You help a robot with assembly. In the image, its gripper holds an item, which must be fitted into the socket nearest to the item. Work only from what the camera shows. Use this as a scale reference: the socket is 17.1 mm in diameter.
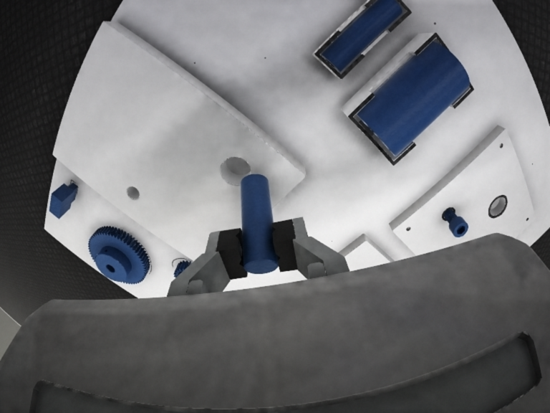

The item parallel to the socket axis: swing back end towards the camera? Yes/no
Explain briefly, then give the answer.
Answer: Leading end at [254, 183]
30 mm back along its center line: [258, 230]
If it were straight, that would be at [246, 213]
The difference has a component of 15.9 px away from the camera
At about 1.77 px/mm, that's 15.9 / 1.77 = 9.0 mm
Its back end leans asin(9.0 / 30) = 17° that way, so its leading end points towards the camera
Final answer: yes
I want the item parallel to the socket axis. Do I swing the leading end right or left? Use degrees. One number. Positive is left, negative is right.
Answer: -15
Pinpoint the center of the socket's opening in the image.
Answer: [235, 171]
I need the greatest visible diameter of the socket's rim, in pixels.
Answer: 31
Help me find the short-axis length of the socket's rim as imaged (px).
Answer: 28
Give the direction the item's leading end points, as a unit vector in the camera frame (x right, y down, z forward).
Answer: [-0.10, -0.81, 0.58]
